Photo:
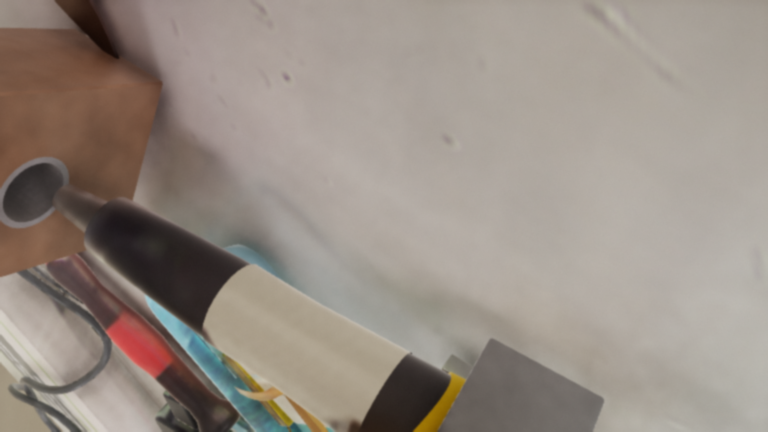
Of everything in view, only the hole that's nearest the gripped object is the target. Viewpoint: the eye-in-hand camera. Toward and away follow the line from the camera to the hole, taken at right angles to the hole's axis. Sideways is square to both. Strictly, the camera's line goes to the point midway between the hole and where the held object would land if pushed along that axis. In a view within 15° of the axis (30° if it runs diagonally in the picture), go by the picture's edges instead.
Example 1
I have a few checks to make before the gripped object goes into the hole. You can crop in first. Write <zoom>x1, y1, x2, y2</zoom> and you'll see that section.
<zoom>0, 20, 280, 300</zoom>
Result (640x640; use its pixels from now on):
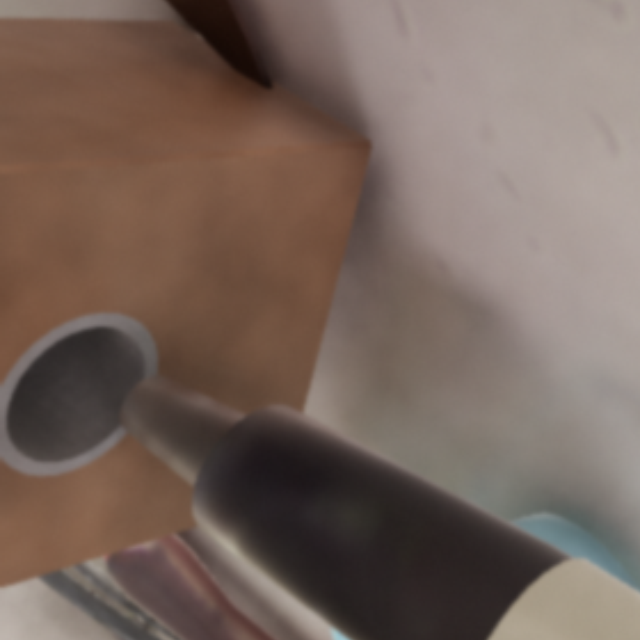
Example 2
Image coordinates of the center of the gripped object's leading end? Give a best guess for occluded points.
(147, 404)
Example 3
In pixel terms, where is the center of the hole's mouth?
(78, 395)
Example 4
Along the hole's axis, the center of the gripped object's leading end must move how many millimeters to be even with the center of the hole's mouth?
4.8 mm
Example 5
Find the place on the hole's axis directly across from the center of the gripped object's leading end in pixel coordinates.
(113, 420)
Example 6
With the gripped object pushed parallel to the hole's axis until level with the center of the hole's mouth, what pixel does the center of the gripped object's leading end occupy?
(111, 379)
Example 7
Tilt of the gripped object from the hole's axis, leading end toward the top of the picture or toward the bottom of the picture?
down
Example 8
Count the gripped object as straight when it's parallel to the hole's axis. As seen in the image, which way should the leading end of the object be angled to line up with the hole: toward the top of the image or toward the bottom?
top
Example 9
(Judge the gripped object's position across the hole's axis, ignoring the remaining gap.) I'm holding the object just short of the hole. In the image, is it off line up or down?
up
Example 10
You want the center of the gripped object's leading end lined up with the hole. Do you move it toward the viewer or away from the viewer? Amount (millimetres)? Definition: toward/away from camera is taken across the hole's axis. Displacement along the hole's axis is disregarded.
toward, 2.0 mm
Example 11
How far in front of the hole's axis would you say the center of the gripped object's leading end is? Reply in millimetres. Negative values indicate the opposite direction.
-2.0
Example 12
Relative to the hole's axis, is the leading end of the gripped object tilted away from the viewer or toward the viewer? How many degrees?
toward, 1.1 degrees
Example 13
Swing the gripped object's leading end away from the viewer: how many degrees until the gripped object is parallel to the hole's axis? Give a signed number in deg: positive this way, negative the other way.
1.1
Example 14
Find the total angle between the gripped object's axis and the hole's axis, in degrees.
2.8 degrees
